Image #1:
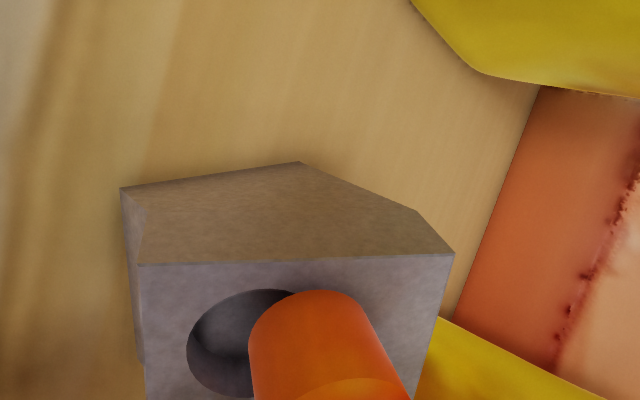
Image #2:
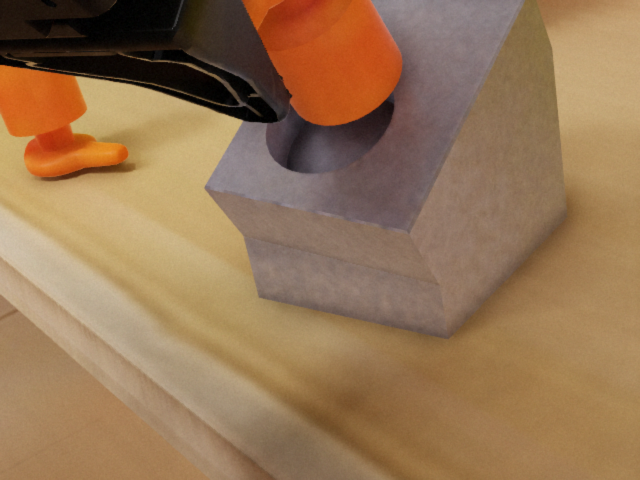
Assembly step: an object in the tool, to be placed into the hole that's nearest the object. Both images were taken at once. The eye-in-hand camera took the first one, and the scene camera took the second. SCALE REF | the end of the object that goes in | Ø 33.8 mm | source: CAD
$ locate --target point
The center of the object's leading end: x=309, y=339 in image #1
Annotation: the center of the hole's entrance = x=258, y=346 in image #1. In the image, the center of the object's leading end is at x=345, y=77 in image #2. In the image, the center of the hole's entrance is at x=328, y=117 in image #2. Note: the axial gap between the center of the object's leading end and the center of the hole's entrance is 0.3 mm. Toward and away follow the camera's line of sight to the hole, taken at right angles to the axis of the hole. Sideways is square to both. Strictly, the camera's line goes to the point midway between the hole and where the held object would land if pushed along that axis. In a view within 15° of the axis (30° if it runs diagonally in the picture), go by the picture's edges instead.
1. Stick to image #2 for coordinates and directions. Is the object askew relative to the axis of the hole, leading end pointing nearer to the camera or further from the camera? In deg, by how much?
0°

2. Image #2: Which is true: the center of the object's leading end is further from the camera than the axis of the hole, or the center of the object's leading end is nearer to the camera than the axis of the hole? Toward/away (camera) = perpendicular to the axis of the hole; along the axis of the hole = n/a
Further

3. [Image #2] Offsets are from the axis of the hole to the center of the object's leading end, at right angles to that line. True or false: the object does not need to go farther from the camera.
True

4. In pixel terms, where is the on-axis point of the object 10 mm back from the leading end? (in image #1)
x=318, y=367

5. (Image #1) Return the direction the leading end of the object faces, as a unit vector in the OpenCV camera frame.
[-0.23, -0.44, 0.87]

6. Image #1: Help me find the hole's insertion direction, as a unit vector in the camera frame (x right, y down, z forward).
[-0.23, -0.44, 0.87]

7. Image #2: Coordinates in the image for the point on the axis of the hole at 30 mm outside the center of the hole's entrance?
x=283, y=44

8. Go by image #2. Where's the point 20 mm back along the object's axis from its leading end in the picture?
x=317, y=28

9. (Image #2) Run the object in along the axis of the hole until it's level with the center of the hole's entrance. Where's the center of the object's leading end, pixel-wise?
x=345, y=78

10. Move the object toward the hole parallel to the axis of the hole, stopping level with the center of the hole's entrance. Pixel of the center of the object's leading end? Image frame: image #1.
x=309, y=338
